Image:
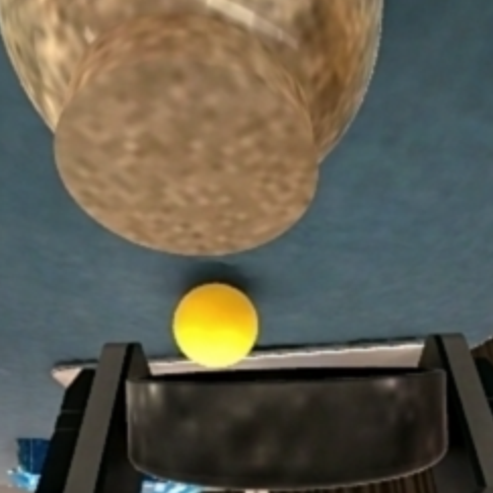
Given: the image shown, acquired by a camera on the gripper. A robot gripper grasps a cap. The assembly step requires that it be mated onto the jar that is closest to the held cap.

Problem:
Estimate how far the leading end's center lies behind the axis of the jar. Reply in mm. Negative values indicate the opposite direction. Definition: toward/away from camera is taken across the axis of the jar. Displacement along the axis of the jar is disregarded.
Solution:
+15.5
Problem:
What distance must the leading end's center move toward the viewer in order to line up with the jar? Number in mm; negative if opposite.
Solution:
+15.5
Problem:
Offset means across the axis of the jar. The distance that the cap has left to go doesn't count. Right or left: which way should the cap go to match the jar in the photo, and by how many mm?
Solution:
Left, 19.5 mm
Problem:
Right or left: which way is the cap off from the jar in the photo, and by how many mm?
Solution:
Right, 19.5 mm
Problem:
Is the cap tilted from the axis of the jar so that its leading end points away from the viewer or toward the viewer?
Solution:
toward
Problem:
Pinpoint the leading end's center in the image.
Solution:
(286, 372)
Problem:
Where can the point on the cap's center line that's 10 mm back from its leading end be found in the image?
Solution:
(287, 419)
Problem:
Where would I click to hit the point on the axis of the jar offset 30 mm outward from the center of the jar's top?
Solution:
(187, 300)
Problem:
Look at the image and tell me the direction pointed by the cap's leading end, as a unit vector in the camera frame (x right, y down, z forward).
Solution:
[-0.03, -1.00, 0.00]
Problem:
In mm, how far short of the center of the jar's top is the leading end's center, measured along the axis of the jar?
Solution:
38.4 mm
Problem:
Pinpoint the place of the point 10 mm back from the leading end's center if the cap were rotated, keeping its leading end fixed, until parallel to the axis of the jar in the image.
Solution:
(288, 417)
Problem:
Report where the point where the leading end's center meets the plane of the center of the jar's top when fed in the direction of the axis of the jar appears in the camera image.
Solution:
(278, 228)
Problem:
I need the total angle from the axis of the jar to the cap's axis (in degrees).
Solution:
25.4
